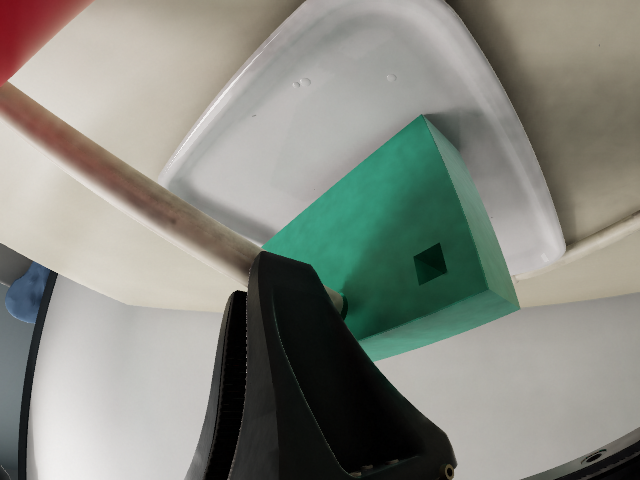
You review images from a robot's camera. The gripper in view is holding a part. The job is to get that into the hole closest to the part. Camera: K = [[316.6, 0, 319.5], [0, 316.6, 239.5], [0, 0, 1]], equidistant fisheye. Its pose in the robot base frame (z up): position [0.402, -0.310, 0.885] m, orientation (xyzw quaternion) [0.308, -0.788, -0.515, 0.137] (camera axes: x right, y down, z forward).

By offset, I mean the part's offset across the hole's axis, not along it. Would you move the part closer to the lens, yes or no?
No
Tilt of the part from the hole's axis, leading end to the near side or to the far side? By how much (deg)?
near side, 12°
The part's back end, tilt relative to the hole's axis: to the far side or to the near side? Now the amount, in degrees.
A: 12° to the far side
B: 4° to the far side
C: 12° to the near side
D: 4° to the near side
A
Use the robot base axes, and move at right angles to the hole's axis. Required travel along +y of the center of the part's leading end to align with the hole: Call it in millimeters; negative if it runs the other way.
+2.9
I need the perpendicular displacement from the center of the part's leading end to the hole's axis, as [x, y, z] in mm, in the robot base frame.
[0.0, 2.9, -1.6]
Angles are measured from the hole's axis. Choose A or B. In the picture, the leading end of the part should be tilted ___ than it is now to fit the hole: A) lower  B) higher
B
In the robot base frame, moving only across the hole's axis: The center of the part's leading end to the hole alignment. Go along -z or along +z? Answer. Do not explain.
-z
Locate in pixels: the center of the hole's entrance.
(334,310)
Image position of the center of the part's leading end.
(334,312)
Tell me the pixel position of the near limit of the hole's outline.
(346,314)
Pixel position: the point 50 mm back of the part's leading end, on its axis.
(217,246)
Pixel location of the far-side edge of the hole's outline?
(323,307)
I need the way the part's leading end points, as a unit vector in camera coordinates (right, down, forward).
[0.81, 0.51, 0.30]
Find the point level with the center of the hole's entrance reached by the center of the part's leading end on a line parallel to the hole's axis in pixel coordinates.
(339,313)
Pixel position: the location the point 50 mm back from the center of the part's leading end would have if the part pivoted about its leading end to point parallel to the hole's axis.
(211,274)
